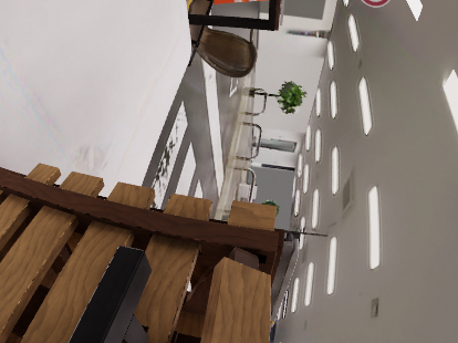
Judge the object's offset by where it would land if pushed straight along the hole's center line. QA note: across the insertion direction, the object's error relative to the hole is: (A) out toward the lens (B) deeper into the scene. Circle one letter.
A

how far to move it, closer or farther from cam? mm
farther, 4.4 mm

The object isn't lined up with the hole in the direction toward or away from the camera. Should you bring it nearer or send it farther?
Farther

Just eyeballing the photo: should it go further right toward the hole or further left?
It should go further right.

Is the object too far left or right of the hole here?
left

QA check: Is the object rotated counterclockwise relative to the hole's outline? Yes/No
No

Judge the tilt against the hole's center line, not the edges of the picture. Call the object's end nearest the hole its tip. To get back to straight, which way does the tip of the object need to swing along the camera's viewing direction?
Toward the camera

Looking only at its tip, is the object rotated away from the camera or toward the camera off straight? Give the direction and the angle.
Away from the camera, 5.4°

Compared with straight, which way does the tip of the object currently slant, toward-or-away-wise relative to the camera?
Away from the camera

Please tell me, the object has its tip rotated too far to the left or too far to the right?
Too far to the left.

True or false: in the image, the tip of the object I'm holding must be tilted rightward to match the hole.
True
